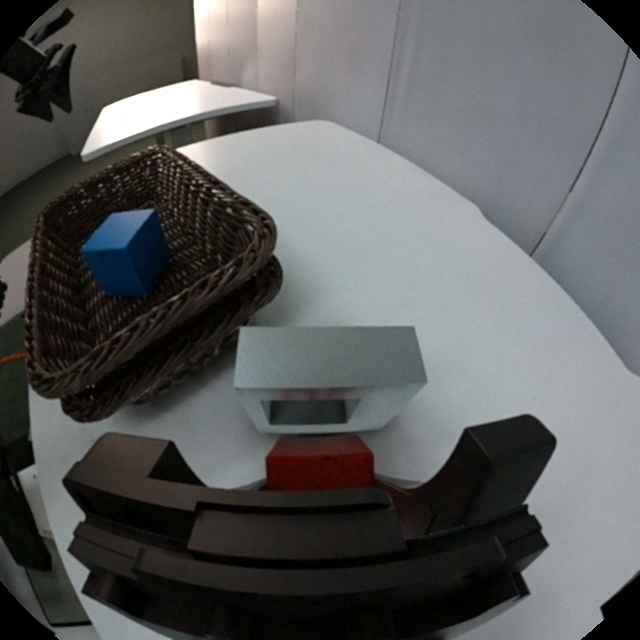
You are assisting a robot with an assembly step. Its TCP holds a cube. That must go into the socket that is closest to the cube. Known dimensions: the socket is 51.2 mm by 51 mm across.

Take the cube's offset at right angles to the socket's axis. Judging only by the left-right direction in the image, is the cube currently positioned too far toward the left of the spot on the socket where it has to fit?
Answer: No
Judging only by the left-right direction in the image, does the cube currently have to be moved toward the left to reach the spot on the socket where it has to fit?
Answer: Yes
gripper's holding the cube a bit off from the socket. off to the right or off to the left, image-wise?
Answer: to the right
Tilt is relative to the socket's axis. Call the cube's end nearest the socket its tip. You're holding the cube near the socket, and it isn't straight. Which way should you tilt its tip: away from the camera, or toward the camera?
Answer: away
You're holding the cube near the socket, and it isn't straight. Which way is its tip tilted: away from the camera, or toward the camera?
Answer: toward
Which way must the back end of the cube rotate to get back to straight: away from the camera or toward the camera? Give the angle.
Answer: Toward the camera, 22°
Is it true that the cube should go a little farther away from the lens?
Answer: Yes
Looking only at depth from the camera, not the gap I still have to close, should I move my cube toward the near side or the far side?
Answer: Toward the far side.
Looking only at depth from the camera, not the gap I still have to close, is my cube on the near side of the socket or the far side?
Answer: It's on the near side.
